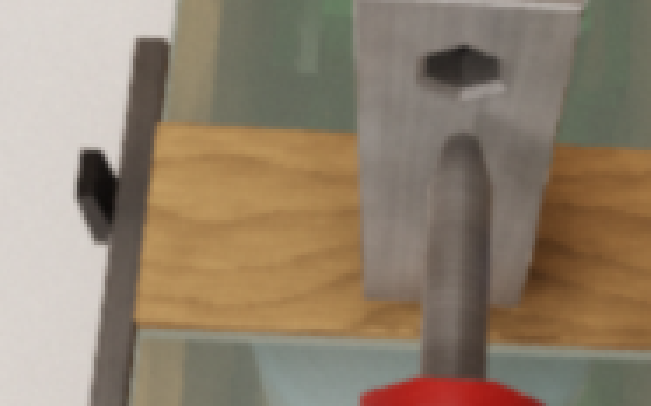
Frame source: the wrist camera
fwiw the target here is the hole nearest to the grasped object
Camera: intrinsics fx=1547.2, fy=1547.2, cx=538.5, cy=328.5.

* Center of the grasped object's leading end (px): [462, 140]
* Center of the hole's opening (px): [463, 73]
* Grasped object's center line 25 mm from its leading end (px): [452, 387]
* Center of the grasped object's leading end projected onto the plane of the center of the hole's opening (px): [464, 99]
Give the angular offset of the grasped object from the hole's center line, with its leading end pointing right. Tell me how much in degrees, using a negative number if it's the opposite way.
0
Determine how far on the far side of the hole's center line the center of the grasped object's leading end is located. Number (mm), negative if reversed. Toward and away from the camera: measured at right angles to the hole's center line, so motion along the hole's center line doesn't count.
4.7
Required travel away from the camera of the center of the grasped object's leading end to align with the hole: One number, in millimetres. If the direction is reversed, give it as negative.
-4.7
